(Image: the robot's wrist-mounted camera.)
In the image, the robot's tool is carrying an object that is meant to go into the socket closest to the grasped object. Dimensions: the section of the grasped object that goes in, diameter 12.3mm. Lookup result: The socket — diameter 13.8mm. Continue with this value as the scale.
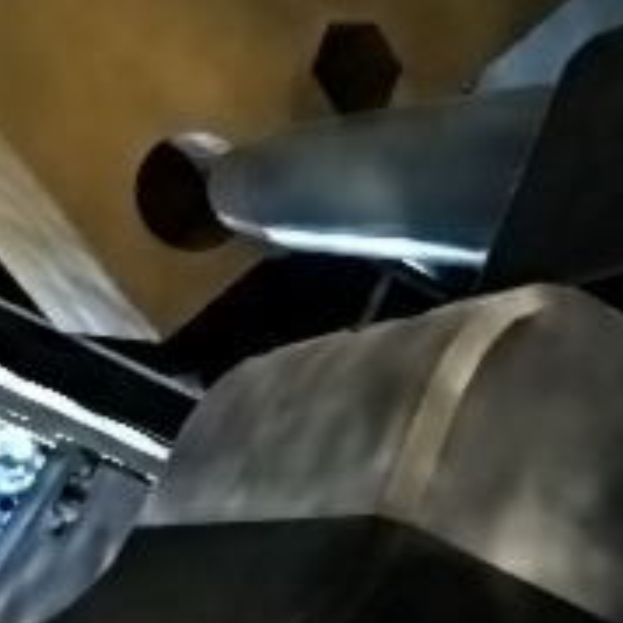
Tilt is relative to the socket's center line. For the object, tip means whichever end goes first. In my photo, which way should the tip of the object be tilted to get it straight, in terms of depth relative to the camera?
Toward the camera
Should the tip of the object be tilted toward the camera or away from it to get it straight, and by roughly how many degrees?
Toward the camera, 2°
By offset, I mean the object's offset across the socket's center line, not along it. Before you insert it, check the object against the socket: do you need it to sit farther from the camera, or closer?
Farther
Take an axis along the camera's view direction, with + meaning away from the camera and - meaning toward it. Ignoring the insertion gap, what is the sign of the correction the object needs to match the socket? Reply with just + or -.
+
